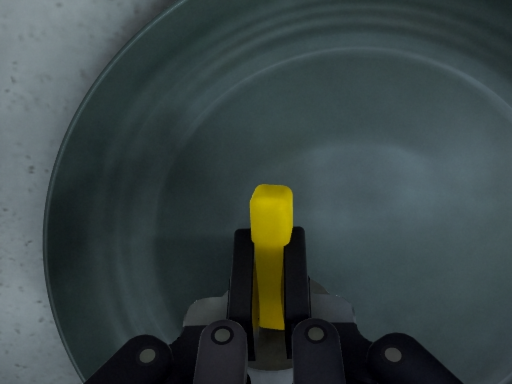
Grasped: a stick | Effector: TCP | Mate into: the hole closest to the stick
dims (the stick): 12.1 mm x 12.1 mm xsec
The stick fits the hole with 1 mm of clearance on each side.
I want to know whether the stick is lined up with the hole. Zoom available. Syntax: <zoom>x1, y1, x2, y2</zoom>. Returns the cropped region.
<zoom>190, 204, 370, 384</zoom>
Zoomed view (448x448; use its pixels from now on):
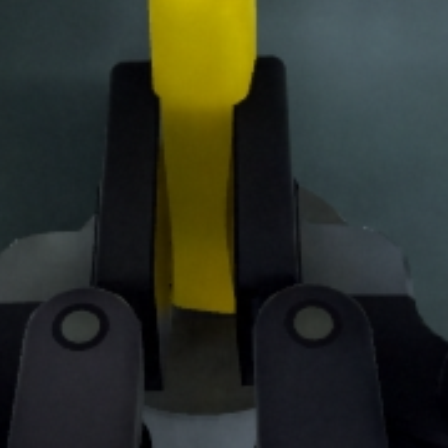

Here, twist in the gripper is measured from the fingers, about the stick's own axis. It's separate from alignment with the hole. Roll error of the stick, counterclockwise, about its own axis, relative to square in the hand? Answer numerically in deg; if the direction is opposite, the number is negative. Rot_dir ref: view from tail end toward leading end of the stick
-10

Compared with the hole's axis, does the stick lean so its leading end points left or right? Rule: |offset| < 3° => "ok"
Left

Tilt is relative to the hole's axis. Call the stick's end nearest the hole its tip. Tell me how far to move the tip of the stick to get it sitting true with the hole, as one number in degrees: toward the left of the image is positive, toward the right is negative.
-4°

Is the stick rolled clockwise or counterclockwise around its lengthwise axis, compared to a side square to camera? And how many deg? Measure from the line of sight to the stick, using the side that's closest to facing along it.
Clockwise, 11°

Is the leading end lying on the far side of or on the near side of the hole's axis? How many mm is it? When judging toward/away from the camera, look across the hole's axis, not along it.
Near side, 3.7 mm

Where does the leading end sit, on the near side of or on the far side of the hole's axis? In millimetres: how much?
Near side, 3.7 mm

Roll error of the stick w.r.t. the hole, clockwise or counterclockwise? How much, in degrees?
Clockwise, 9°

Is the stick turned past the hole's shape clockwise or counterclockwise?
clockwise

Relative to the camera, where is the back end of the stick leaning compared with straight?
Away from the camera

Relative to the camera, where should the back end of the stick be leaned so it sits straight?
Toward the camera
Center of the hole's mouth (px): (210, 279)
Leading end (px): (211, 288)
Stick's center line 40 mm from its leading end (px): (204, 55)
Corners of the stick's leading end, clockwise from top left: (180, 256), (256, 265), (244, 322), (164, 312)
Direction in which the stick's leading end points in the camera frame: [0.04, 0.86, 0.50]
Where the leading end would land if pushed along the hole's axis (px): (212, 299)
